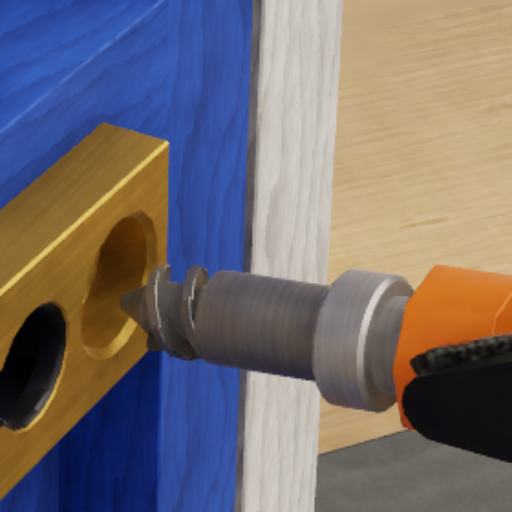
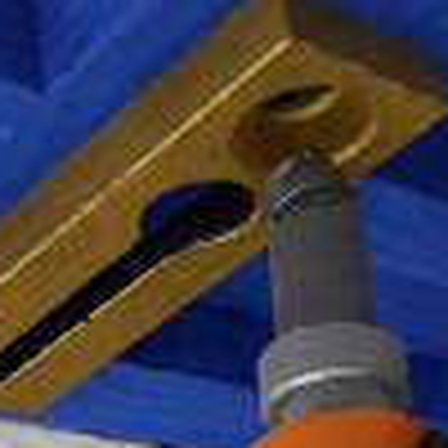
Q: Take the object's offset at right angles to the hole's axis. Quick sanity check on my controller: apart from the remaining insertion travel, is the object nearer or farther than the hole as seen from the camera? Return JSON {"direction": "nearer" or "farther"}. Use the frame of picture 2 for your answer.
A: {"direction": "farther"}
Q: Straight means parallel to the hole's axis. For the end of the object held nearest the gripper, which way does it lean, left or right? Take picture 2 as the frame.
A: left
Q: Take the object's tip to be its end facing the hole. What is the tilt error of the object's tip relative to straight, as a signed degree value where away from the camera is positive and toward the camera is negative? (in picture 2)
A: +7°
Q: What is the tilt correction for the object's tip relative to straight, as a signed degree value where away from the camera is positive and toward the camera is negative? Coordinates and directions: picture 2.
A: -7°
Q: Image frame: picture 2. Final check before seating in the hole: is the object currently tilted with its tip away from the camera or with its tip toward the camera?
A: It is tilted with its tip 7° away from the camera.
